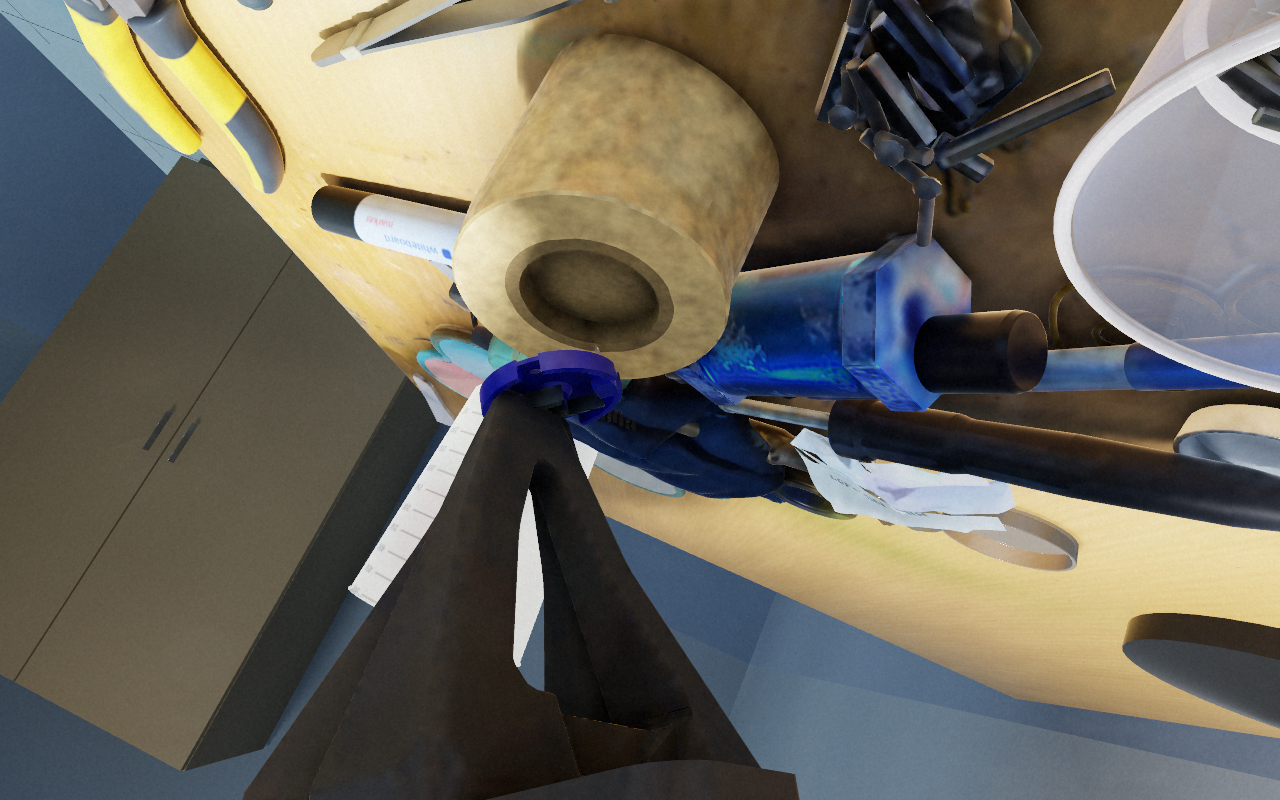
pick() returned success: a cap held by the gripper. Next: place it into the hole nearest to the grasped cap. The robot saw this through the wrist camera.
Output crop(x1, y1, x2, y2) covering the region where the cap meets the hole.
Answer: crop(360, 160, 710, 510)
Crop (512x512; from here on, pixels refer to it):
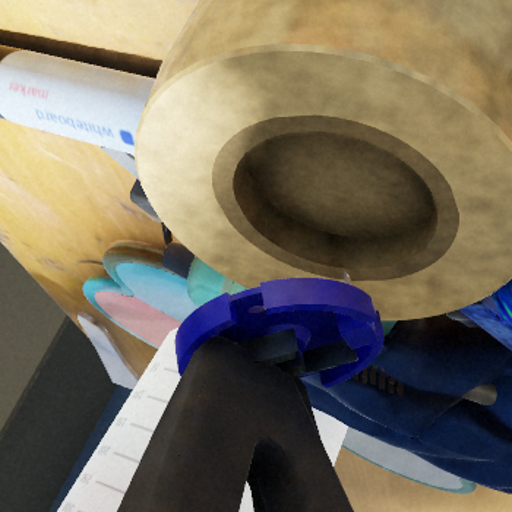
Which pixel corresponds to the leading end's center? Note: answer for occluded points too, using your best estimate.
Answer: (272, 299)
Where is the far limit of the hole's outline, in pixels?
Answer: (318, 263)
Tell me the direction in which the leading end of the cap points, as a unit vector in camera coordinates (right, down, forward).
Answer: [-0.21, -0.88, 0.43]
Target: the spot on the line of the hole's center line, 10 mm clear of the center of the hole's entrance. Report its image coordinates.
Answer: (320, 261)
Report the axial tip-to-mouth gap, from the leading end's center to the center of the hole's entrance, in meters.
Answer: 0.0175 m
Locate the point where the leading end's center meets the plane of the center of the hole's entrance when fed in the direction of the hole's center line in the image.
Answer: (300, 200)
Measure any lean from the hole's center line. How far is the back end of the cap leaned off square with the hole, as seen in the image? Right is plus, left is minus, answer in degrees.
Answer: 22°
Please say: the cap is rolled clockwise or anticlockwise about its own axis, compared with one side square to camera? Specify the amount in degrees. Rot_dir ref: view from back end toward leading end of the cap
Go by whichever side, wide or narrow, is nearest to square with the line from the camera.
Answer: anticlockwise, 14 degrees
